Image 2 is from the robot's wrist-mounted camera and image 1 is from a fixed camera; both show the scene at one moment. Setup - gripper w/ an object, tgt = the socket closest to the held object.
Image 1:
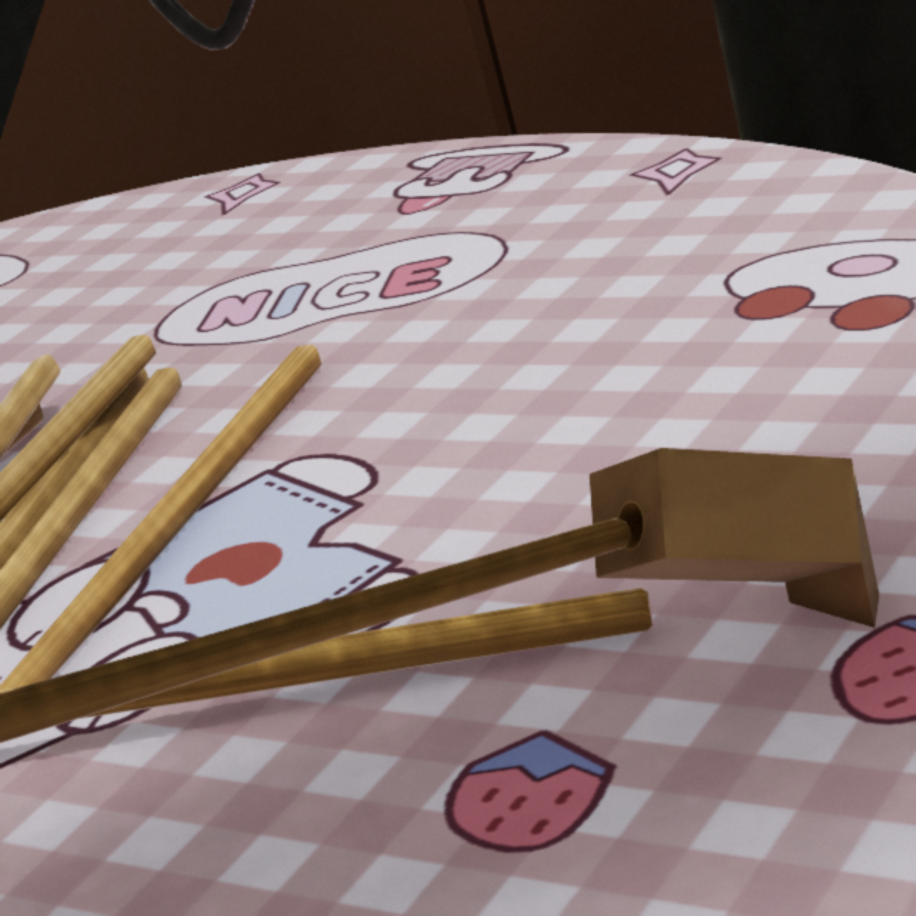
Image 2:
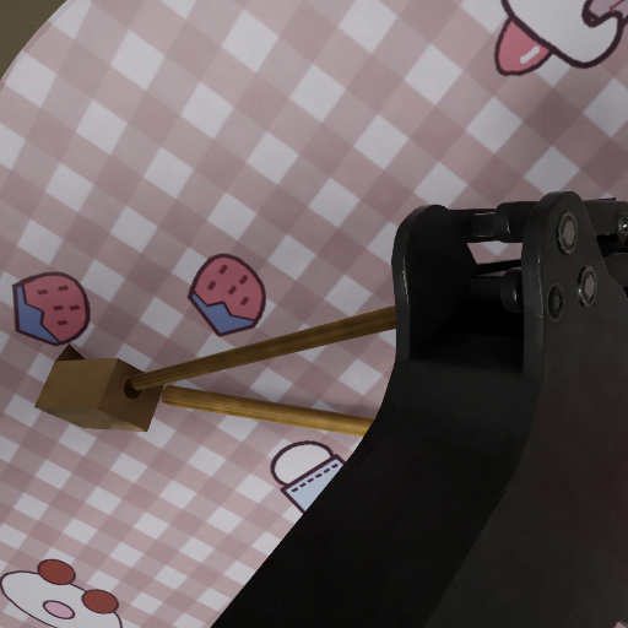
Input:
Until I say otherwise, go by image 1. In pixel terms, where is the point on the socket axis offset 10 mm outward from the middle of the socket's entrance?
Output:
(578, 523)
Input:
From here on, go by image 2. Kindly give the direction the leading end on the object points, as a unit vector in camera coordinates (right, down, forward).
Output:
[-0.89, 0.24, 0.38]
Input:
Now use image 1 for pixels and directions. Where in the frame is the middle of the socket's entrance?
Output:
(630, 525)
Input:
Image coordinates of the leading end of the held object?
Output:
(625, 531)
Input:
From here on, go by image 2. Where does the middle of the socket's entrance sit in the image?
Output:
(133, 388)
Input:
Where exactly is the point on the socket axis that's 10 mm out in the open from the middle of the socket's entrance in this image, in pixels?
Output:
(151, 388)
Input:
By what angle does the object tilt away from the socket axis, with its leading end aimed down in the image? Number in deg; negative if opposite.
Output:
+11
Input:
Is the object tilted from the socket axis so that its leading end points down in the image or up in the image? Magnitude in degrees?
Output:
down, 11°
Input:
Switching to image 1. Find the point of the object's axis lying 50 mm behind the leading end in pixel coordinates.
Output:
(347, 614)
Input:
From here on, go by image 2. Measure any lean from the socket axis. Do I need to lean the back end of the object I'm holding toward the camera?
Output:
Yes.
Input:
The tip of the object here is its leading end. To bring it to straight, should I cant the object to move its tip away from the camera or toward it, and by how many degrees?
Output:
Tip away from the camera, 14°
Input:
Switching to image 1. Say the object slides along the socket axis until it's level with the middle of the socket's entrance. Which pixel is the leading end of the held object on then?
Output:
(635, 531)
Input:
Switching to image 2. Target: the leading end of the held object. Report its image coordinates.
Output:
(134, 383)
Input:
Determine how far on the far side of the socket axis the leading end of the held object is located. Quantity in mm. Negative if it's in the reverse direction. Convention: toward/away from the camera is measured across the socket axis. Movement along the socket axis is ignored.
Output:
-0.8
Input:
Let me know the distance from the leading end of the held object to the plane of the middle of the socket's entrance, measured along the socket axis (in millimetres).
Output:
2.0 mm
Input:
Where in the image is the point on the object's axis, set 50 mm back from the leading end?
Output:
(264, 350)
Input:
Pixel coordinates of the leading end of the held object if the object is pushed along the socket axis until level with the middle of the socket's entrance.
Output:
(131, 383)
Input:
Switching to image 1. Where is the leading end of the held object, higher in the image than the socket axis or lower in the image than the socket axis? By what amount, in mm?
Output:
lower, 1.0 mm
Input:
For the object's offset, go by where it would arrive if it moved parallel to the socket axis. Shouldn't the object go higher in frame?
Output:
Yes
